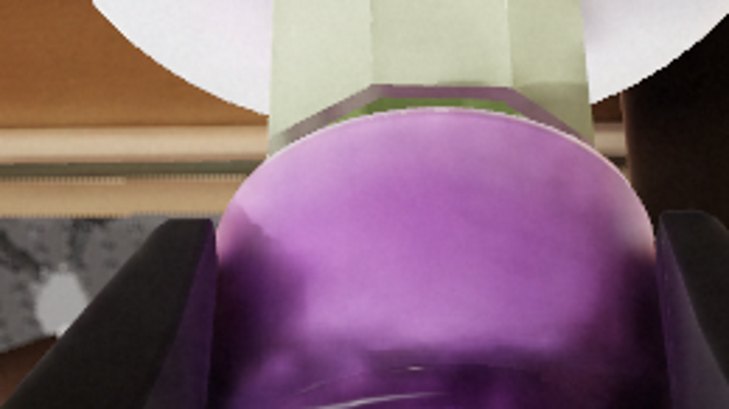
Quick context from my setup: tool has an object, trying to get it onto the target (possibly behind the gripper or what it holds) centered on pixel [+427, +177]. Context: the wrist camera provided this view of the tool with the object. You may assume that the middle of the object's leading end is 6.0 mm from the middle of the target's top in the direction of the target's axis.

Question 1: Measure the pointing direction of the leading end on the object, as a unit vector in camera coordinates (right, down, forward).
[-0.03, -0.68, 0.74]
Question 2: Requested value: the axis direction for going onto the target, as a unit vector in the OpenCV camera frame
[-0.03, -0.76, 0.65]
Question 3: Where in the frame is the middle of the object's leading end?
[433, 245]
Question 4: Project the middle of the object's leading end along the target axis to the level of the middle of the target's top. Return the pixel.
[431, 164]
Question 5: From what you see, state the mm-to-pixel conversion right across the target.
15.3
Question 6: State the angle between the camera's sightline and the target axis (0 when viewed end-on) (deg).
57°
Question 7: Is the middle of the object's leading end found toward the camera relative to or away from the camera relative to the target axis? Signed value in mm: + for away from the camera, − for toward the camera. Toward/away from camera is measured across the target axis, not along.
-2
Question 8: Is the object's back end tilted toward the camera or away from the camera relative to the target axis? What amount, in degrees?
toward, 7°
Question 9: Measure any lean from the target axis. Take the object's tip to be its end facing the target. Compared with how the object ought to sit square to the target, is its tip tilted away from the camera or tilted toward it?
Away from the camera
